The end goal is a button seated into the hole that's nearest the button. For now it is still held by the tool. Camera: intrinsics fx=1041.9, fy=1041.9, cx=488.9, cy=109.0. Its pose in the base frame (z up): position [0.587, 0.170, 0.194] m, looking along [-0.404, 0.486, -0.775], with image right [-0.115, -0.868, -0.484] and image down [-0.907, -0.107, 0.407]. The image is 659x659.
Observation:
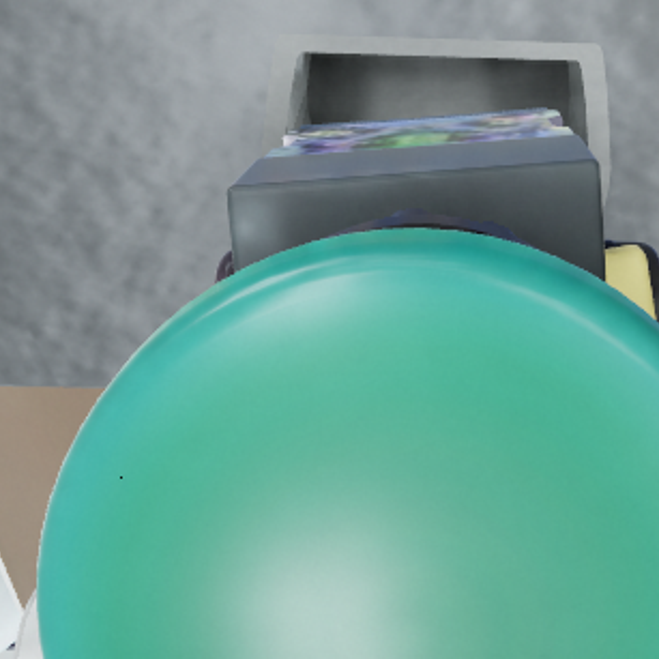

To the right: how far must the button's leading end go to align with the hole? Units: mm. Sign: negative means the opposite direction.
0.3

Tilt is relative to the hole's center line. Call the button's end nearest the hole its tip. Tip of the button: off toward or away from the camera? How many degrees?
Away, 15.8°

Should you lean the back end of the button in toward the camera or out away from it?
away

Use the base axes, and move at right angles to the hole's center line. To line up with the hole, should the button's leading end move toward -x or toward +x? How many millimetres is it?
+x, 1.9 mm

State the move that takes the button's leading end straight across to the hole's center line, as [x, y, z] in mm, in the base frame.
[1.9, -0.5, -0.3]

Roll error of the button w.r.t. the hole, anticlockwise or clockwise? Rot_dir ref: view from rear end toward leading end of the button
anticlockwise

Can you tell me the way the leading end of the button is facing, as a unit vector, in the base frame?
[-0.27, 0.53, -0.80]

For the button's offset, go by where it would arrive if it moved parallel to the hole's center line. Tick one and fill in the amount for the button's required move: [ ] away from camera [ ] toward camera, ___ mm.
Toward camera, 2.0 mm

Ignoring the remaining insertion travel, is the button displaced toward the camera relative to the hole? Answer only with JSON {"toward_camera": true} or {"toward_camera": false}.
{"toward_camera": false}

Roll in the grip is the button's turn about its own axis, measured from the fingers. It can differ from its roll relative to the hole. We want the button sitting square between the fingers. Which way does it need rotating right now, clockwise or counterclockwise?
It needs rotating clockwise, by 4.2°.

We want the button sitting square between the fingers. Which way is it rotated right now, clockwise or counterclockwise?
Right now it's rotated counterclockwise, by 4.2°.

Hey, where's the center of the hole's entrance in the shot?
(436, 174)

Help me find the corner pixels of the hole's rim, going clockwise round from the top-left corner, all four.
(278, 51), (599, 61), (578, 284), (287, 278)

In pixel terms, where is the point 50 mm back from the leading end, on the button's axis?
(423, 394)

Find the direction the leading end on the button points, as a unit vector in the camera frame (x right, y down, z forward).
[-0.04, -0.14, 0.99]

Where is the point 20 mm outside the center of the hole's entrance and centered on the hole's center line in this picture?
(434, 255)

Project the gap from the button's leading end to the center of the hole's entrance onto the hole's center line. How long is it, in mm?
10.5 mm

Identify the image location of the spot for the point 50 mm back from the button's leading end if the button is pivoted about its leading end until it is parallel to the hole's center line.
(422, 548)

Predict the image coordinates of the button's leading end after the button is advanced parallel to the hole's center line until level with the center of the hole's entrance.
(434, 187)

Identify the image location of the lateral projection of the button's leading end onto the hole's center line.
(435, 214)
